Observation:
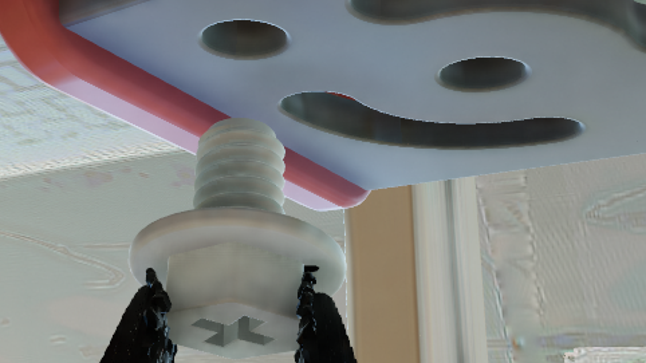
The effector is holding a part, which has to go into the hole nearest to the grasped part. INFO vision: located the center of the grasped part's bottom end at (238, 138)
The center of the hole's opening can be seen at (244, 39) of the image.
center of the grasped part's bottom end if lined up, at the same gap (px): (241, 138)
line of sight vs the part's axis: 56 degrees
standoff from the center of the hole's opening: 18.9 mm
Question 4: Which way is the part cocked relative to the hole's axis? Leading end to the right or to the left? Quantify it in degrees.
right, 1 degree
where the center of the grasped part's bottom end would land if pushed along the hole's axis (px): (241, 39)
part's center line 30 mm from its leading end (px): (232, 300)
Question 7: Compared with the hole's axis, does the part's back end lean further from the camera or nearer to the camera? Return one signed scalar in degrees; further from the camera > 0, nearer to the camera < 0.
-15
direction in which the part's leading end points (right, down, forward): [0.09, -0.79, 0.60]
